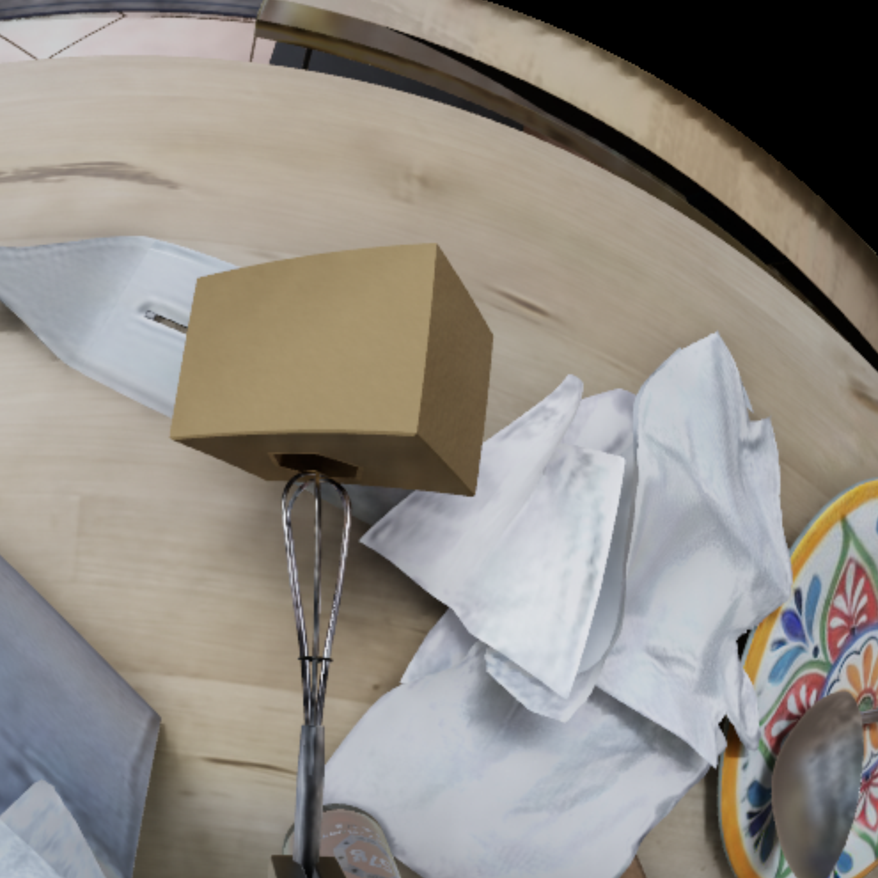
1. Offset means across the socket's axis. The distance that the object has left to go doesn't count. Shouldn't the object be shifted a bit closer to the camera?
Yes
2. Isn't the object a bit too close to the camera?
No
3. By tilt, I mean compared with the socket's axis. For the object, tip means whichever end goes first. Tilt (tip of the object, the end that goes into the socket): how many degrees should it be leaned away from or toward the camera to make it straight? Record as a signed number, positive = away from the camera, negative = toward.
-7.4°
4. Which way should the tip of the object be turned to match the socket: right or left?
Right
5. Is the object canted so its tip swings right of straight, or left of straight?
Left
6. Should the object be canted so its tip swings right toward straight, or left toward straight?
Right
